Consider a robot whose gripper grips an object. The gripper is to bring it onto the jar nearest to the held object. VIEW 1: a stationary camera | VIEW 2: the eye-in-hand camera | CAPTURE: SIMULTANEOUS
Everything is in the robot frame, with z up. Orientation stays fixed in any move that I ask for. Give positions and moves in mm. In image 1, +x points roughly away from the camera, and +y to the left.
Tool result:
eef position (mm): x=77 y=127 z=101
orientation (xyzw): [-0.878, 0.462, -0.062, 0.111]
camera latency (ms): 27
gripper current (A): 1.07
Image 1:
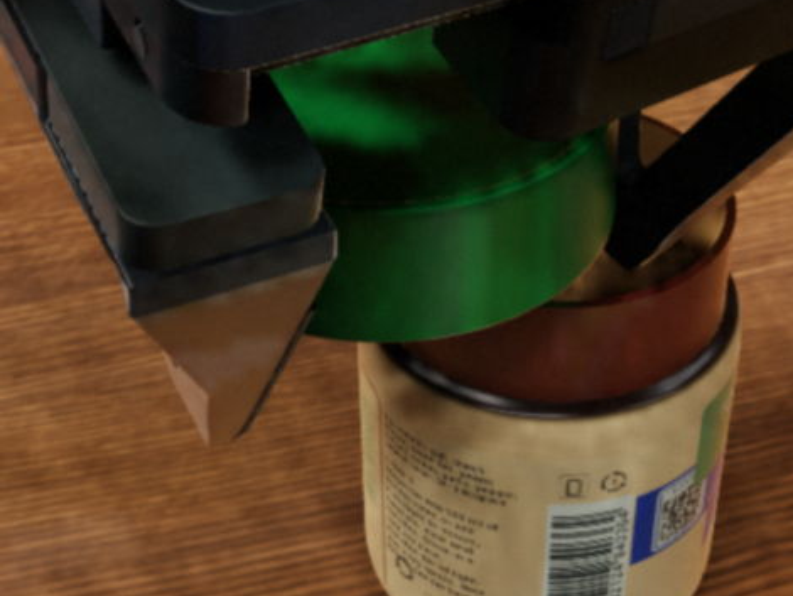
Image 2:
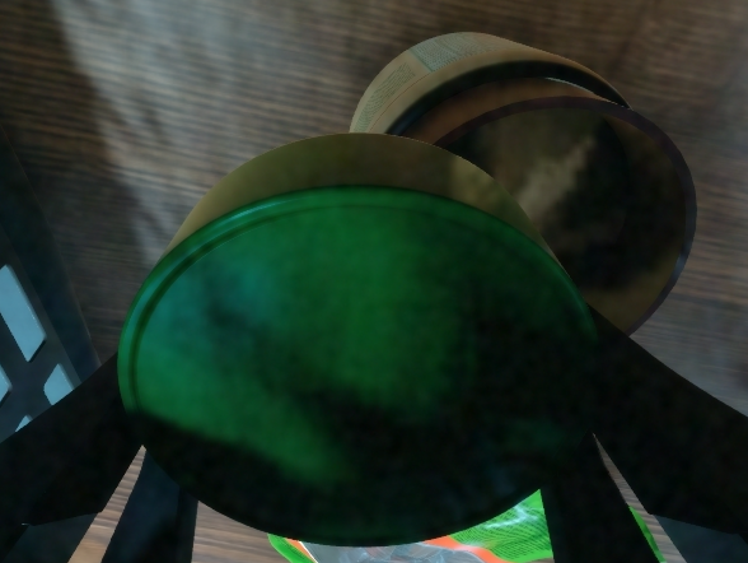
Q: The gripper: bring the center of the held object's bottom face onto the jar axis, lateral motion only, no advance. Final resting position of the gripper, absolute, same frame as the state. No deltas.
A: x=98 y=103 z=101
